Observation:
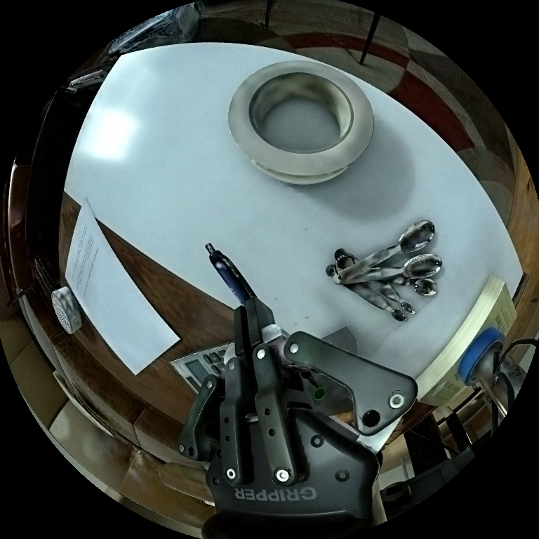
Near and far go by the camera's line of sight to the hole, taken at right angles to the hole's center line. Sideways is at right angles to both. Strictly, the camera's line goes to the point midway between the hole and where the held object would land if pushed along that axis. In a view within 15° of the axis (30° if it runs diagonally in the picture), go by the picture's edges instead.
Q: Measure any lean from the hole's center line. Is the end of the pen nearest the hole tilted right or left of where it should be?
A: left
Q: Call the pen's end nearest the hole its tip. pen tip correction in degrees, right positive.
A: 6
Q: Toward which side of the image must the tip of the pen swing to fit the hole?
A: Right
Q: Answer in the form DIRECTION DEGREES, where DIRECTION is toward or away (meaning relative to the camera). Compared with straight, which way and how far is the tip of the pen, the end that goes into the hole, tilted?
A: toward 3
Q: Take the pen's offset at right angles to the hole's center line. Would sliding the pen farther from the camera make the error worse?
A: Yes
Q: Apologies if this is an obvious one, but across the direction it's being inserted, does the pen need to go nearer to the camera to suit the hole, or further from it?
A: nearer
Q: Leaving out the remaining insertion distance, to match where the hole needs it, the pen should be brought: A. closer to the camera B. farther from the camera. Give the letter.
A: A
